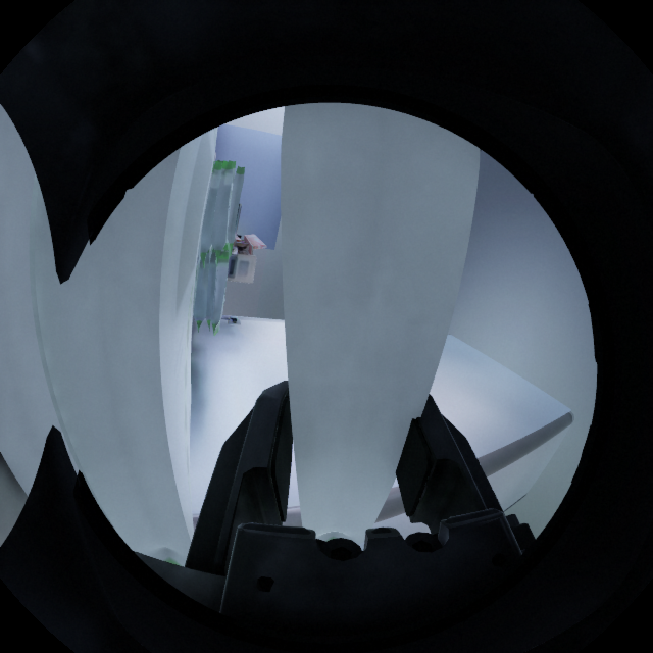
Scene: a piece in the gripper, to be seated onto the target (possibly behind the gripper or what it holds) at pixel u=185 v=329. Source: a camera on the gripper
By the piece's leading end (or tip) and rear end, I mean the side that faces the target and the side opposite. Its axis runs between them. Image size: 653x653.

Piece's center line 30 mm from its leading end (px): (368, 338)
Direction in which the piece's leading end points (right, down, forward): [-1.00, -0.03, -0.01]
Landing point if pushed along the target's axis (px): (184, 328)
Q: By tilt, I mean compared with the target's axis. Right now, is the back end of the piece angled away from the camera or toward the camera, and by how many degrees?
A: Toward the camera, 24 degrees
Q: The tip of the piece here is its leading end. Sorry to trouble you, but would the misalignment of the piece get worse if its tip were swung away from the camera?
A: Yes
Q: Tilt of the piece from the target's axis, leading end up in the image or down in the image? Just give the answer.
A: Down
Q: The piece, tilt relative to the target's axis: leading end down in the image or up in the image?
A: Down
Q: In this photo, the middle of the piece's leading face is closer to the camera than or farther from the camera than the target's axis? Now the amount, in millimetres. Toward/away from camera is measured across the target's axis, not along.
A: Unclear from this view: probably between 14.0 mm closer and 15.0 mm farther. I'd look again from closer, or from another side.
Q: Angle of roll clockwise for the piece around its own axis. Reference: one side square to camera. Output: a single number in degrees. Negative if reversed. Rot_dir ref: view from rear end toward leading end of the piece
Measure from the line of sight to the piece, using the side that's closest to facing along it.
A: -33
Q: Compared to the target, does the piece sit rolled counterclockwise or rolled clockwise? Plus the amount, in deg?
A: Counterclockwise, 9°
